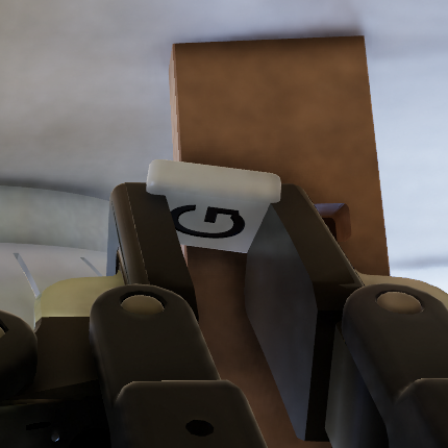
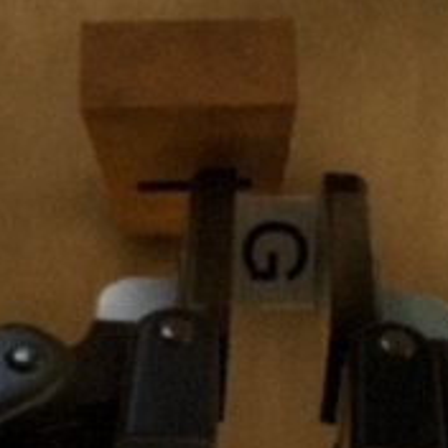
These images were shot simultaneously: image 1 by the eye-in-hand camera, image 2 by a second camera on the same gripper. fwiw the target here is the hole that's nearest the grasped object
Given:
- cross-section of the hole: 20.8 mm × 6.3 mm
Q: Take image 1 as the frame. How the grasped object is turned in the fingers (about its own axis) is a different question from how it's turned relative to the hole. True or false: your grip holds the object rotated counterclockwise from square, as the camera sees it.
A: False
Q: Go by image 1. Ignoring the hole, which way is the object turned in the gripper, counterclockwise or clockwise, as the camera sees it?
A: It's turned clockwise in the gripper.
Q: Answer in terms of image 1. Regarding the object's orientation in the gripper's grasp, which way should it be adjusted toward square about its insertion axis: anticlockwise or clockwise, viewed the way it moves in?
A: Anticlockwise
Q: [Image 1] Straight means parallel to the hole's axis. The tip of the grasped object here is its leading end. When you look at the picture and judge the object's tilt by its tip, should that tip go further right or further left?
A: The tip should go further right.
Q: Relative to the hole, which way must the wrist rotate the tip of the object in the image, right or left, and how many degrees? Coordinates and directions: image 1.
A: Right, 3 degrees
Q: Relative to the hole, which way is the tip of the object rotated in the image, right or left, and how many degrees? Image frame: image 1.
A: Left, 3 degrees
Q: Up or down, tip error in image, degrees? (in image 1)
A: Down 15°
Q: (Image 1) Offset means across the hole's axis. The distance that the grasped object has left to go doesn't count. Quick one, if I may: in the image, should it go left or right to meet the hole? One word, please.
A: right
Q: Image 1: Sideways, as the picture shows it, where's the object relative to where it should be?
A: Too far left
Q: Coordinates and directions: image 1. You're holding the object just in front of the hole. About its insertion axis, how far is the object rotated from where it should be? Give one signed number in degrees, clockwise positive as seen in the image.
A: +9°
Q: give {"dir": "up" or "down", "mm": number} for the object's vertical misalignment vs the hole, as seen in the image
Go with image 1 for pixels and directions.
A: {"dir": "down", "mm": 2.3}
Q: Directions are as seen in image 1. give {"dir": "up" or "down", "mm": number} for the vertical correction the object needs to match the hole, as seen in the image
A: {"dir": "up", "mm": 2.3}
